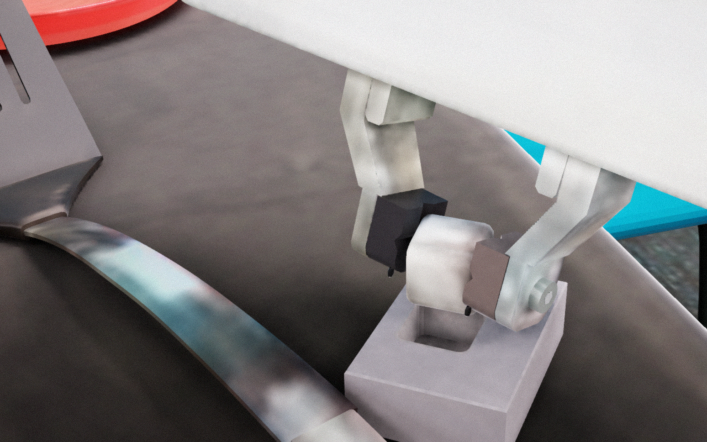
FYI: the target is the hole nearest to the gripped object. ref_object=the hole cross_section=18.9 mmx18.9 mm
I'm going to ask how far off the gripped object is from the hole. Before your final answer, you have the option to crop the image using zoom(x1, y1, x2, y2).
zoom(350, 190, 540, 380)
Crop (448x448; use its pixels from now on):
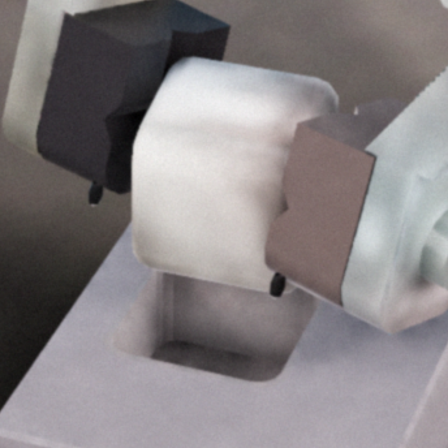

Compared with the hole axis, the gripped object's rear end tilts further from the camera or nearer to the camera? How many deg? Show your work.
If it were straight, the gripped object would be seen about 57° from end-on
It's seen about 51° from end-on
Its rear end leans 57 - 51 = 6° nearer to the camera, so its lower end points further from the camera
=> Nearer, 6 degrees

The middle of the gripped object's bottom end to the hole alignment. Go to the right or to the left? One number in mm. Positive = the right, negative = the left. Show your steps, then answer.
Lower end at (233, 243), hole at (216, 319)
Gap along the axis ≈ 10.8 mm
Pushed straight in, it lands at (231, 327)
Its miss has a component of 14.4 px to the right
Scale that way ≈ 9.29 px/mm
Offset = 14.4 / 9.29 = 1.6 mm
=> -1.6

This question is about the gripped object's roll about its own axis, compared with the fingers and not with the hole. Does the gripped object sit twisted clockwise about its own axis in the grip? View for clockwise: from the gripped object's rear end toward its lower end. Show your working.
Across its lower end, its midline runs from (152, 227) to (315, 258)
Square in the fingers, that would run from (167, 210) to (301, 277)
So it's rolled about 22° anticlockwise
=> No

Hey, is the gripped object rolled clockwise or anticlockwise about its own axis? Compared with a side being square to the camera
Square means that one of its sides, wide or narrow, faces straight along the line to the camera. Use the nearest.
Clockwise

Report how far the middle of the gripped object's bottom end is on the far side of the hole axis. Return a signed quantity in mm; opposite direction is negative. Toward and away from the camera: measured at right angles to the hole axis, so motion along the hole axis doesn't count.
-1.4

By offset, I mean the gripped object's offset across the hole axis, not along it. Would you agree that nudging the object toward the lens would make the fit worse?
Yes

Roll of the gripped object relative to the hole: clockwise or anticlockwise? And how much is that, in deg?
Anticlockwise, 4 degrees

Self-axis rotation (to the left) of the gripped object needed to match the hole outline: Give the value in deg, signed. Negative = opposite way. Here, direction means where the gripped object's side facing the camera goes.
+4

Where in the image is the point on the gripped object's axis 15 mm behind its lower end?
(236, 128)

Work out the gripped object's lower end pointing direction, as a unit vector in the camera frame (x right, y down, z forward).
[0.03, 0.82, 0.57]

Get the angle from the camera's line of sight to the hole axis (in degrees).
55 degrees

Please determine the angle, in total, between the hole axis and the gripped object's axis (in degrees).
5 degrees
